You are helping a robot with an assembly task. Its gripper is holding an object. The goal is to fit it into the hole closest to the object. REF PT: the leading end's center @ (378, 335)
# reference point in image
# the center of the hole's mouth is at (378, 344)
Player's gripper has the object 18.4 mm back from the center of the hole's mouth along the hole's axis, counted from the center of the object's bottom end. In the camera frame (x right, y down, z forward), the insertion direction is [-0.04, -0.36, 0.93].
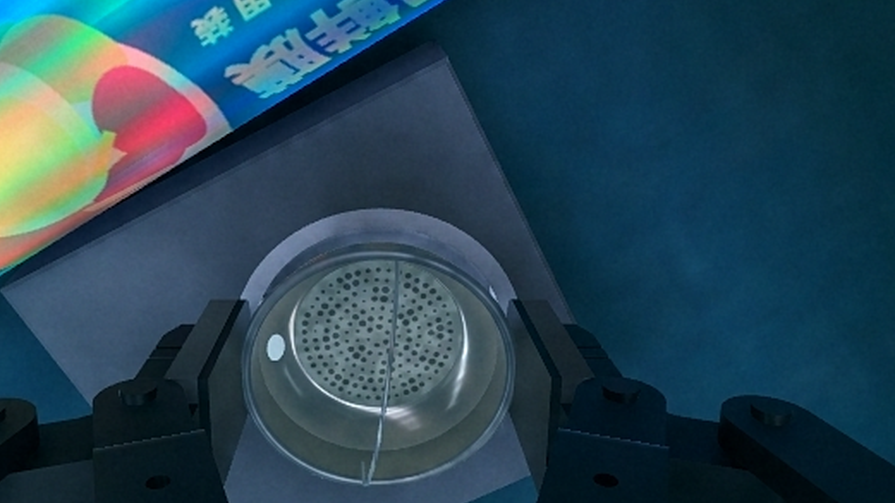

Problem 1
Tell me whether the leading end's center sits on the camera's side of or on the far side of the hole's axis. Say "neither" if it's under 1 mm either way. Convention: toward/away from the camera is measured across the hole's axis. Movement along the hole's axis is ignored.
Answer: camera's side
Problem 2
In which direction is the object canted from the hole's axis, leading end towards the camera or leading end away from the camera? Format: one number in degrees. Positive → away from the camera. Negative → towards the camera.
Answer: -0.6
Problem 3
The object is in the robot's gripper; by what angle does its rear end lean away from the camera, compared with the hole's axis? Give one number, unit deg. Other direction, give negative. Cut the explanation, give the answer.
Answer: 0.6
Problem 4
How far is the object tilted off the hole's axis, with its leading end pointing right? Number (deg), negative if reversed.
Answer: 0.9
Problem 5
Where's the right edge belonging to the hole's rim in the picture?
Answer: (503, 336)
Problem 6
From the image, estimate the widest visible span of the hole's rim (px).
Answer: 251
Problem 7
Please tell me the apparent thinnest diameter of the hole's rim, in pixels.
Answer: 219
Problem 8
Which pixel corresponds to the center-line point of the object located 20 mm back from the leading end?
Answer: (379, 392)
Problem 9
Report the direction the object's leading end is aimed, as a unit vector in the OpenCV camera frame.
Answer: [-0.02, -0.37, 0.93]
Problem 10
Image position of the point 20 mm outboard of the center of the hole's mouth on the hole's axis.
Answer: (381, 393)
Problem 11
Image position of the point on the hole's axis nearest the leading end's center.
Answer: (381, 389)
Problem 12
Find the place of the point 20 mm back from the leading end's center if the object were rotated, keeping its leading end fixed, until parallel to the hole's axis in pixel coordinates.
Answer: (381, 391)
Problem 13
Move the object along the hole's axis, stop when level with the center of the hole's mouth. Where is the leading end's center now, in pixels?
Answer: (375, 294)
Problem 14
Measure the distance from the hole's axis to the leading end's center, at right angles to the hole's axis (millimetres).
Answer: 12.6
